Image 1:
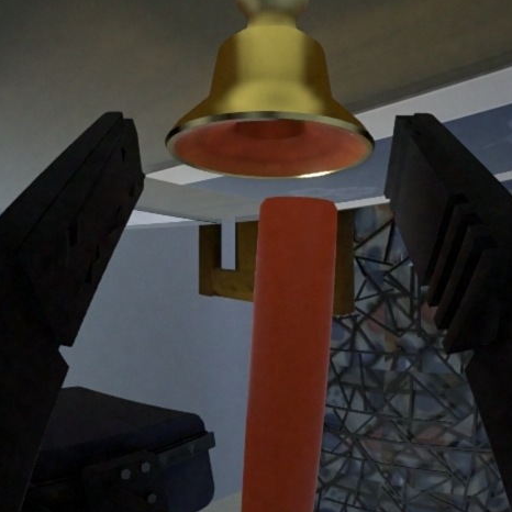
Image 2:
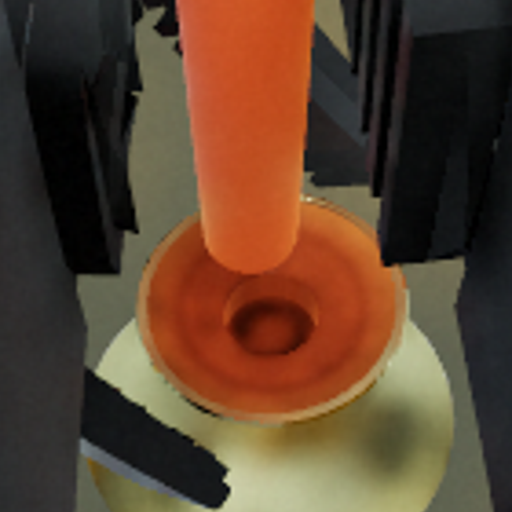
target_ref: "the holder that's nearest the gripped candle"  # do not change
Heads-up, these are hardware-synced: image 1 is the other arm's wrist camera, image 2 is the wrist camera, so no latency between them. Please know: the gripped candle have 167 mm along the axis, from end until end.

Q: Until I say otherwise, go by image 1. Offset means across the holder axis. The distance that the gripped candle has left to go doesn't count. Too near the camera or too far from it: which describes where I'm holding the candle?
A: Too near the camera.
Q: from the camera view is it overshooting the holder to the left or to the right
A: to the right
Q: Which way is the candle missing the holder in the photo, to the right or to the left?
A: It's missing it to the right.
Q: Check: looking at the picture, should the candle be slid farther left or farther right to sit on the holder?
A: Farther left
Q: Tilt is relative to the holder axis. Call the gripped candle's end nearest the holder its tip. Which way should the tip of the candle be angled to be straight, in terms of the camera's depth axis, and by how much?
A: Away from the camera, 1.8°
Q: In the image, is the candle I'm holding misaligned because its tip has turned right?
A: Yes
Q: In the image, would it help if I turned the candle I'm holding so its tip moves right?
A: No
